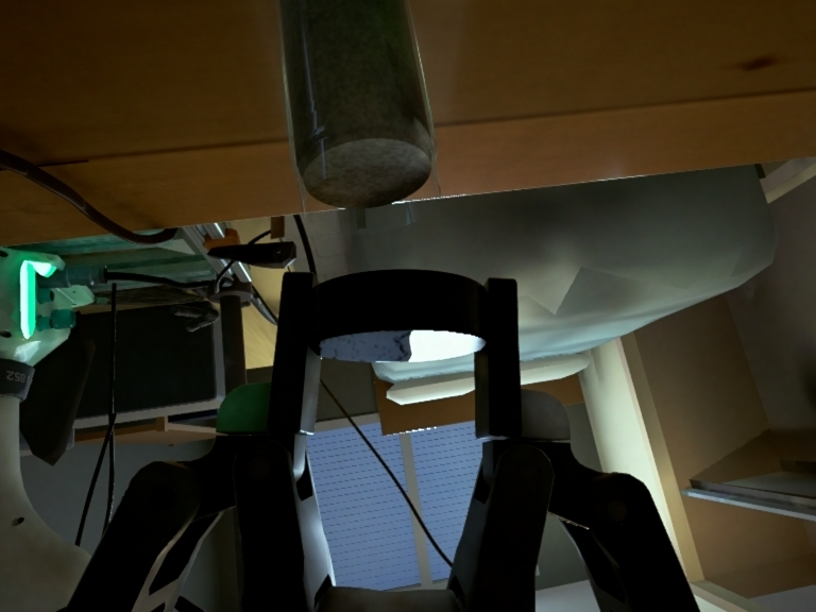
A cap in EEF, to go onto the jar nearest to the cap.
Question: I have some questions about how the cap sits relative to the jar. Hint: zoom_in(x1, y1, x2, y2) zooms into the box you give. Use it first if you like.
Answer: zoom_in(270, 70, 640, 440)
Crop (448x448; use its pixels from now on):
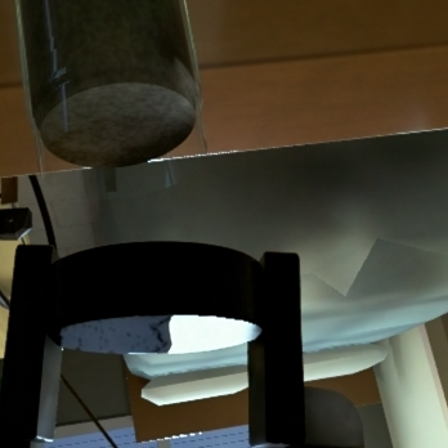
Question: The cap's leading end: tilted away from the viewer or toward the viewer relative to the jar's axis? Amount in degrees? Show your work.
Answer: If it were straight, the cap would be seen about 73° from end-on
It's seen about 74° from end-on
Its rear end leans 74 - 73 = 1° away from the viewer, so its leading end points toward the viewer
Answer: Toward, 1°
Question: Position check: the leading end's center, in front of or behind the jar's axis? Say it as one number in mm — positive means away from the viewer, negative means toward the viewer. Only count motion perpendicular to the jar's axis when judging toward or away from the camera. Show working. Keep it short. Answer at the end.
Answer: Leading end at x=154, y=276, jar at x=119, y=130
Gap along the axis ≈ 38.7 mm
Pushed straight on, it lands at x=128, y=113
Its miss has a component of 15.4 px toward the viewer
Scale that way ≈ 2.36 px/mm
Offset = 15.4 / 2.36 = 6.5 mm
Answer: -6.5
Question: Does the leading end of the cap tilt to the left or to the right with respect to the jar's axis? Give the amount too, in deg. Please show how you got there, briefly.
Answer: Leading end at x=154, y=276
10 mm back along its center line: x=155, y=323
If it were straight, that would be at x=161, y=322
The difference has a component of 5.9 px to the left
At about 4.92 px/mm, that's 5.9 / 4.92 = 1.2 mm
Its rear end leans asin(1.2 / 10) = 7° that way, so its leading end points to the right
Answer: Right, 7°
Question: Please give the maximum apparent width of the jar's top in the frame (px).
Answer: 157 px
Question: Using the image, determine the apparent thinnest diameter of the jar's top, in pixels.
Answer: 84 px
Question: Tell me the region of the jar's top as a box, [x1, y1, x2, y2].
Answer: [40, 82, 195, 168]
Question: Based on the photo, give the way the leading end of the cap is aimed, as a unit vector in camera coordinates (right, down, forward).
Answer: [-0.03, -0.96, 0.26]
